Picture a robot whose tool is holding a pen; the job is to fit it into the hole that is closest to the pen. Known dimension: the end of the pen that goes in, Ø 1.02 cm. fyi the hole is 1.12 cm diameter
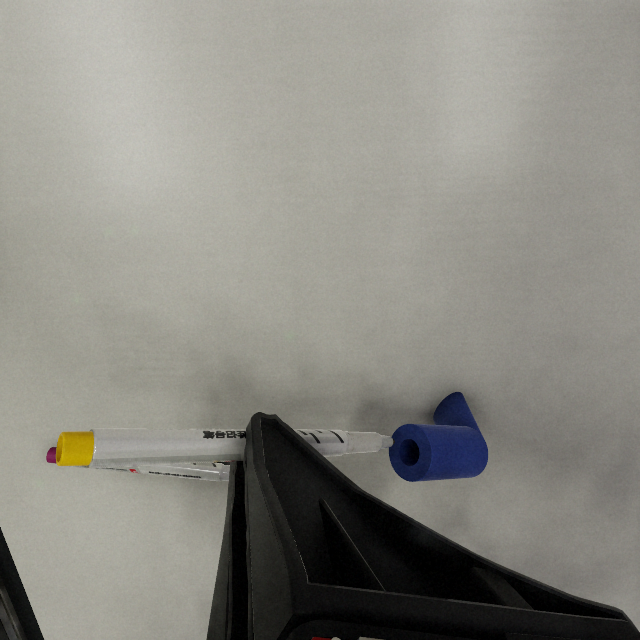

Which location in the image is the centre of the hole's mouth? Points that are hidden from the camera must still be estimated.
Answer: (409, 452)

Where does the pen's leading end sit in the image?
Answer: (393, 441)

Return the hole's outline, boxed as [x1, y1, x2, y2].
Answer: [399, 438, 419, 465]

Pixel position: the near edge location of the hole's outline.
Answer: (419, 452)

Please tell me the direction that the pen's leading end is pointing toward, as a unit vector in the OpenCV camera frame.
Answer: [0.78, 0.15, 0.61]

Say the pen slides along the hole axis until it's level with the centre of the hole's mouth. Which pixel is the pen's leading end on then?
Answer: (397, 441)

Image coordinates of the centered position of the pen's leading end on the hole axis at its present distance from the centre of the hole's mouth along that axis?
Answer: (405, 452)

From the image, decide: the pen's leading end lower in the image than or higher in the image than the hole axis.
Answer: higher

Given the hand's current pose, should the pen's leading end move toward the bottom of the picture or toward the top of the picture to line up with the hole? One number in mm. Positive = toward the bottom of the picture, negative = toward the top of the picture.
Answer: 4.5

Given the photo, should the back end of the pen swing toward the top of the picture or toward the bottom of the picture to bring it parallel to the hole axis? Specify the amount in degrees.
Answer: 1° up

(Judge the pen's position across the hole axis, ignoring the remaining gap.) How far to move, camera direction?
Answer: 6.5 mm toward the camera.

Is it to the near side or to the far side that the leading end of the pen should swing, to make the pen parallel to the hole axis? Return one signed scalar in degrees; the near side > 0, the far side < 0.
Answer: 0
